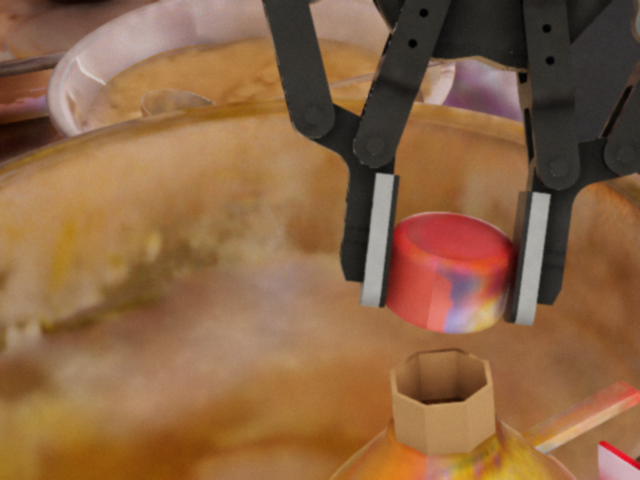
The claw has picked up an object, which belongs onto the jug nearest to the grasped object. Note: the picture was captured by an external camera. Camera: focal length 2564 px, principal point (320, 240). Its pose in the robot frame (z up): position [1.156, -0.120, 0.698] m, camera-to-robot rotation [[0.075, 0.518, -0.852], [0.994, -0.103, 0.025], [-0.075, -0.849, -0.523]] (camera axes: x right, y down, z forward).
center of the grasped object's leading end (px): (442, 304)
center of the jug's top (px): (440, 377)
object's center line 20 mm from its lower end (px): (452, 243)
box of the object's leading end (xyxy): [381, 274, 503, 335]
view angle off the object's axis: 62°
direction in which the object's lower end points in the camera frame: [-0.12, 0.88, 0.46]
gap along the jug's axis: 9 mm
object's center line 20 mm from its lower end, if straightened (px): (439, 245)
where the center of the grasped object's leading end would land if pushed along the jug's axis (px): (444, 329)
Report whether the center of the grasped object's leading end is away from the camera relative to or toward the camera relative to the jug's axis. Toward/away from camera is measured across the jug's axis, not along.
away
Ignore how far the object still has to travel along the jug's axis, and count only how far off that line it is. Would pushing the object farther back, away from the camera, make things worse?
Yes
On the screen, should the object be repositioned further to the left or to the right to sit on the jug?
It should be repositioned further to the left.
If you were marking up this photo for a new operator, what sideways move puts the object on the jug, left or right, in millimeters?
Left, 2 mm
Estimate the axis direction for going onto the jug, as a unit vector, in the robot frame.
[0.00, 0.00, -1.00]
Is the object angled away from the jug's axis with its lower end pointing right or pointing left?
left
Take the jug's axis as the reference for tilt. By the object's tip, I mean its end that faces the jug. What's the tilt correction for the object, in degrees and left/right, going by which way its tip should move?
11° right
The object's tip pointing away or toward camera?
toward
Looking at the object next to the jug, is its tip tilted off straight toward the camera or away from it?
Its tip is tilted off toward the camera.
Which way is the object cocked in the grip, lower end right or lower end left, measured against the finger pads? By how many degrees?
0°
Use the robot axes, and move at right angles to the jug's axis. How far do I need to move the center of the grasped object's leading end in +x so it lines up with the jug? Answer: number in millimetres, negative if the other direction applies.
+24
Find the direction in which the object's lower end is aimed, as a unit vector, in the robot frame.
[0.06, -0.20, -0.98]
